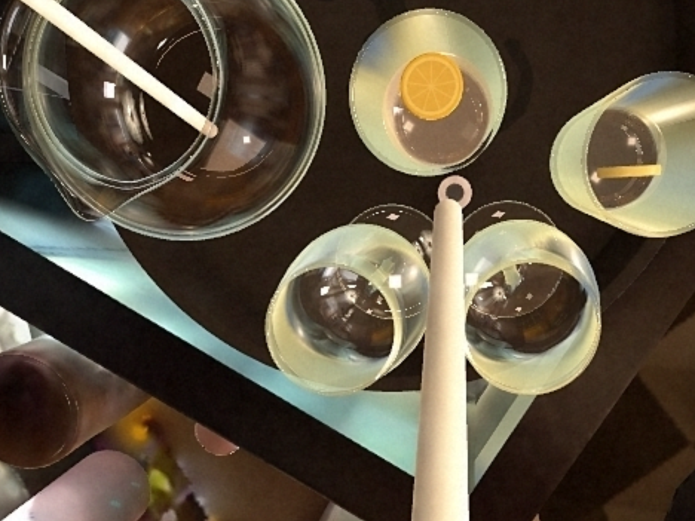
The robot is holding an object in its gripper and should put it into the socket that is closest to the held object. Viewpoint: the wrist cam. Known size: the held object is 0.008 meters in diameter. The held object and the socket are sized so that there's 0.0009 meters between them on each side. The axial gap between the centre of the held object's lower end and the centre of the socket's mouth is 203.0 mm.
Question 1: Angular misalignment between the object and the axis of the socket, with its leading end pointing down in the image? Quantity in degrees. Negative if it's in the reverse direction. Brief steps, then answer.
Leading end at (448, 212)
50 mm back along its center line: (446, 273)
If it were straight, that would be at (445, 221)
The difference has a component of 52.1 px down in the image
At about 4.3 px/mm, that's 52.1 / 4.3 = 12.1 mm
Its rear end leans asin(12.1 / 50) = 14° that way, so its leading end points up in the image
Answer: -14

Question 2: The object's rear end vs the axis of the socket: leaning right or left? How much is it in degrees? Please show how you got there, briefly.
Leading end at (448, 212)
50 mm back along its center line: (446, 273)
If it were straight, that would be at (445, 221)
The difference has a component of 2.3 px right
At about 4.26 px/mm, that's 2.3 / 4.26 = 0.5 mm
Its rear end leans asin(0.5 / 50) = 1° that way, so its leading end points left
Answer: Right, 1°

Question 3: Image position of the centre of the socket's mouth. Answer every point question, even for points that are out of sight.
(454, 193)

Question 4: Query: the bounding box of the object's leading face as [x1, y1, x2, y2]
[434, 199, 461, 226]

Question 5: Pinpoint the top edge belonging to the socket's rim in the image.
(454, 183)

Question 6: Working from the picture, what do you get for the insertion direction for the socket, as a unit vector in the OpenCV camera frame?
[0.09, -0.26, 0.96]

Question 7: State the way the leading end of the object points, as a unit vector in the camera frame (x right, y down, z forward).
[0.08, -0.49, 0.87]

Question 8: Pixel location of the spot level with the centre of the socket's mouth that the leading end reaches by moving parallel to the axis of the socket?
(453, 196)

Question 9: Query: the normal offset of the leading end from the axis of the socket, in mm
1.6 mm
